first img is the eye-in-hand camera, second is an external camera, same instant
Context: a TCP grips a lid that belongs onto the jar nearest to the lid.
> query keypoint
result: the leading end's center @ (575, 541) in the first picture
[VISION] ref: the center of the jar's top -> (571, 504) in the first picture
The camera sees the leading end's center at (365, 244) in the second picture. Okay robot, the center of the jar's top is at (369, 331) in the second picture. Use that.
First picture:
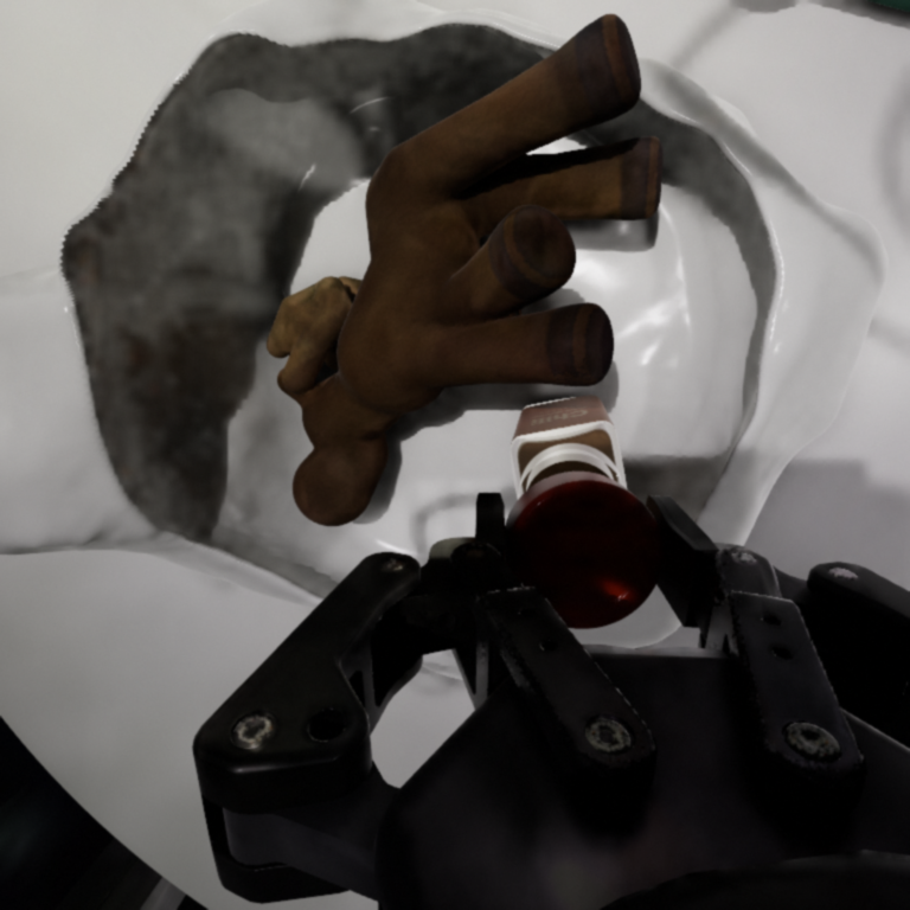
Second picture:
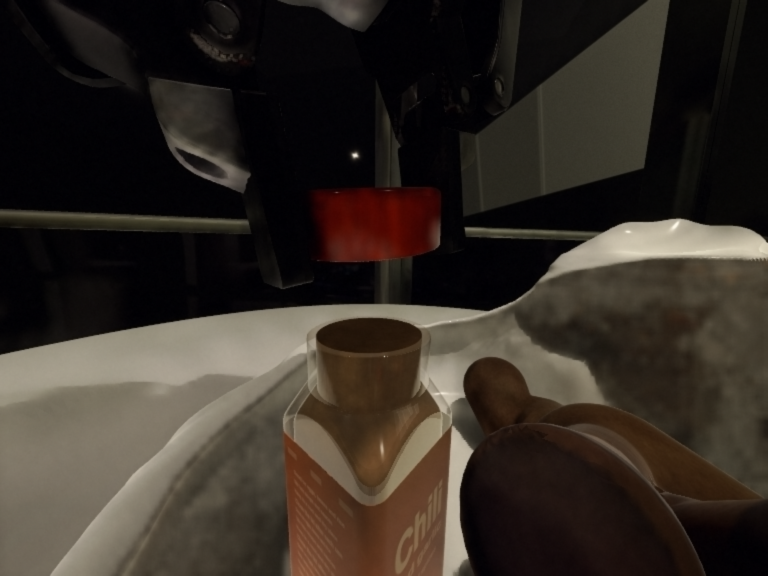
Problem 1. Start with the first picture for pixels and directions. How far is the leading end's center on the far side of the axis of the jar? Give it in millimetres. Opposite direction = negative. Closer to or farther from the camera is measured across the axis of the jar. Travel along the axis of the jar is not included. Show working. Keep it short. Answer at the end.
The first picture: leading end at (575, 541), jar at (571, 504)
The second picture: leading end at (365, 244), jar at (369, 331)
Let g be the gap along the axis, d the offset away from the first picture's camera, and s the offset to the right in the first picture
s ≈ 0.3 mm
In the first picture it looks 11.2 mm out along the axis: 0.35 g + 0.94 d = 11.2
In the second picture it looks 25.8 mm out along the axis: 0.95 g + 0.25 d - 0.21 s = 25.8
Solving: g = 26.7 mm, d = 2.0 mm
Answer: 2.0
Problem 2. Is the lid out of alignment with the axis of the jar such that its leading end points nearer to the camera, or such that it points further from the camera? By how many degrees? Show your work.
Leading end at (575, 541)
10 mm back along its center line: (581, 551)
If it were straight, that would be at (576, 555)
The difference has a component of 3.1 px nearer to the camera
At about 3.2 px/mm, that's 3.1 / 3.2 = 1.0 mm
Its tail end leans asin(1.0 / 10) = 6° that way, so its leading end points further from the camera
Answer: further, 6°
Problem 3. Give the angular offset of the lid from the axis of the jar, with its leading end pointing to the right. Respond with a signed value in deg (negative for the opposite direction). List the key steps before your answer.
Leading end at (575, 541)
10 mm back along its center line: (581, 551)
If it were straight, that would be at (576, 555)
The difference has a component of 5.6 px to the right
At about 3.55 px/mm, that's 5.6 / 3.55 = 1.6 mm
Its tail end leans asin(1.6 / 10) = 9° that way, so its leading end points to the left
Answer: -9
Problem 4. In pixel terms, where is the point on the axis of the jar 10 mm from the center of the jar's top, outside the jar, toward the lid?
(572, 515)
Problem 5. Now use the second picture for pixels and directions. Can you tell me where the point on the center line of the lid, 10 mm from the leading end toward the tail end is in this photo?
(363, 209)
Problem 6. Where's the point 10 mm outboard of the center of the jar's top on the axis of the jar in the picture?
(369, 300)
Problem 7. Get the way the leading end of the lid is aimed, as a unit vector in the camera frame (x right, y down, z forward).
[0.03, 0.94, 0.34]
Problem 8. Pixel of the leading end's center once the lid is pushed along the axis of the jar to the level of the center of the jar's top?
(364, 329)
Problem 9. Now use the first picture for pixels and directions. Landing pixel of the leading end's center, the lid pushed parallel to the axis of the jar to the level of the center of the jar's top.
(572, 510)
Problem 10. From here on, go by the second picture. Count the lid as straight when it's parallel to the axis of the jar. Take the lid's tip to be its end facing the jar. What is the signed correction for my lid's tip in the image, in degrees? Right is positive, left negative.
-3°
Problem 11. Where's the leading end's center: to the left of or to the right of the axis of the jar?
left
